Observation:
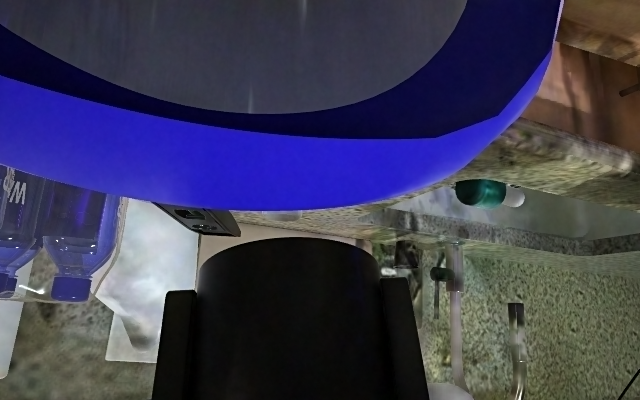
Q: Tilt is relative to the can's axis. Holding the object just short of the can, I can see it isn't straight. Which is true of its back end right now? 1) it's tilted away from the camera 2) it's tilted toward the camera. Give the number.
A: 2
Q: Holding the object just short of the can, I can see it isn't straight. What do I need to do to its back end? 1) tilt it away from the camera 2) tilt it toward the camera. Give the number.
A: 1
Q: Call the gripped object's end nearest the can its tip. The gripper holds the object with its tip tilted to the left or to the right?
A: The tip is tilted to the left.
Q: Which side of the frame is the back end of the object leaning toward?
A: Right
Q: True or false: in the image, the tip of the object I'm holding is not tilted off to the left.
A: False
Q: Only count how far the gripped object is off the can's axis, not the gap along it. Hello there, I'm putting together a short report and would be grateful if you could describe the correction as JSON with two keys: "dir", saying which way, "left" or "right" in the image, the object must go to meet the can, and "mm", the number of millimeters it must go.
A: {"dir": "left", "mm": 3.7}
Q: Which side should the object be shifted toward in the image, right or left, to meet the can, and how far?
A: Left, 3.7 mm
